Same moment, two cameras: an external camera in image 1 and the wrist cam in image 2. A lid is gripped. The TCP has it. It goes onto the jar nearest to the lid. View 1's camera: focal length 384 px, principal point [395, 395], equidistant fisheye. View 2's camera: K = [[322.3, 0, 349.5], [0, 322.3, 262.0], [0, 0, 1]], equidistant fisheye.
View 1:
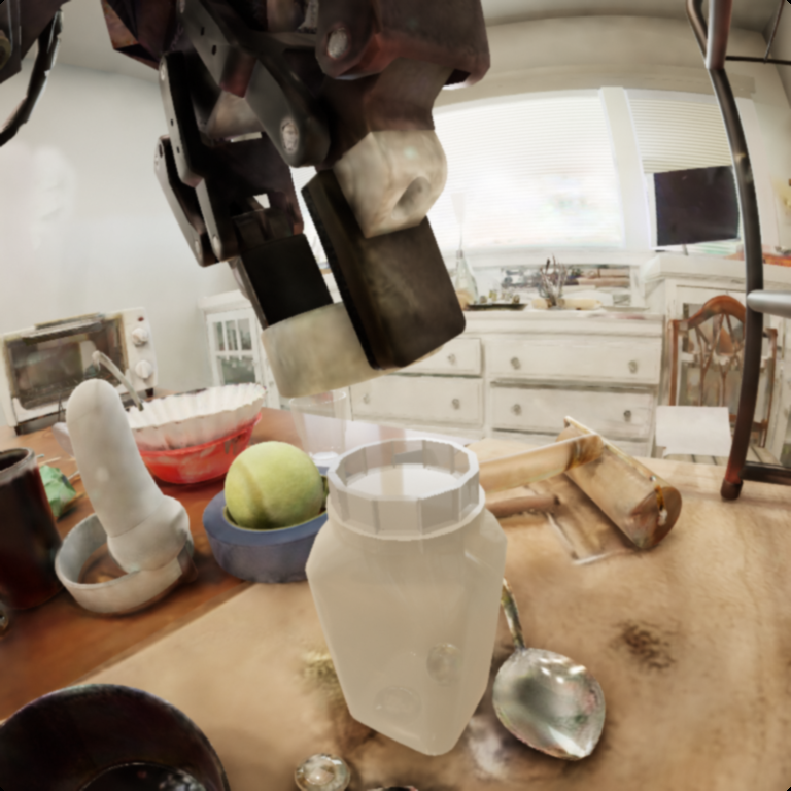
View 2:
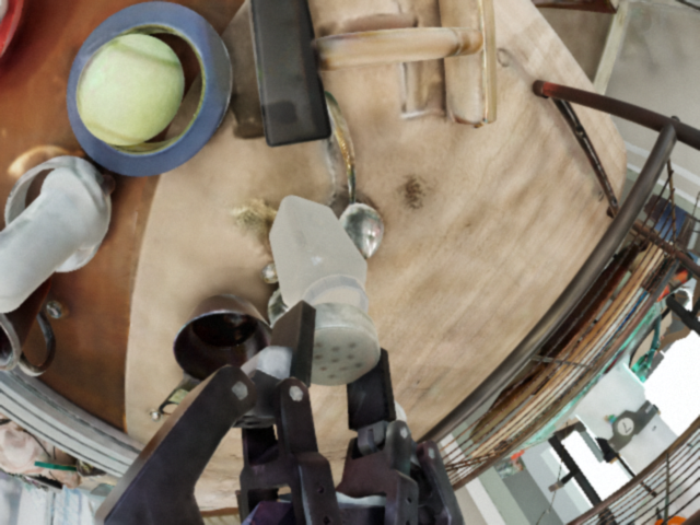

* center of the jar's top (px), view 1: [402, 463]
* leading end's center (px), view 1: [361, 370]
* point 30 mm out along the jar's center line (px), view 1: [393, 332]
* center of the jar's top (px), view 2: [337, 312]
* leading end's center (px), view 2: [331, 334]
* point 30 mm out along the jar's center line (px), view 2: [356, 354]
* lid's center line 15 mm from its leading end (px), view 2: [333, 358]
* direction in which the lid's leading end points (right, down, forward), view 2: [-0.10, -0.55, 0.83]
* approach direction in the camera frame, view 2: [-0.31, -0.53, 0.79]
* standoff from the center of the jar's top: 20.8 mm
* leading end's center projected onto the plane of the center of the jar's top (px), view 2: [320, 305]
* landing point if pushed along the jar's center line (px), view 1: [369, 452]

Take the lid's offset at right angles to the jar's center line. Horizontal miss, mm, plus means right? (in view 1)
-7.7 mm

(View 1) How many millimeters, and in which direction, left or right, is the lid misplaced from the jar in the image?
7.7 mm, left

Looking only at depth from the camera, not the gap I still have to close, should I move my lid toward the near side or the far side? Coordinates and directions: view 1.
Toward the near side.

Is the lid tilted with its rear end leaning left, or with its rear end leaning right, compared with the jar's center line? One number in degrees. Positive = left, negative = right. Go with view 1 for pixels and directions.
+12

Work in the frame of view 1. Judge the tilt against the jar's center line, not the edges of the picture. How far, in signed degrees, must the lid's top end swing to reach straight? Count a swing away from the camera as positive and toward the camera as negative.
-3°

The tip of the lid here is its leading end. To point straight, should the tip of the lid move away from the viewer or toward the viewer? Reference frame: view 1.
away
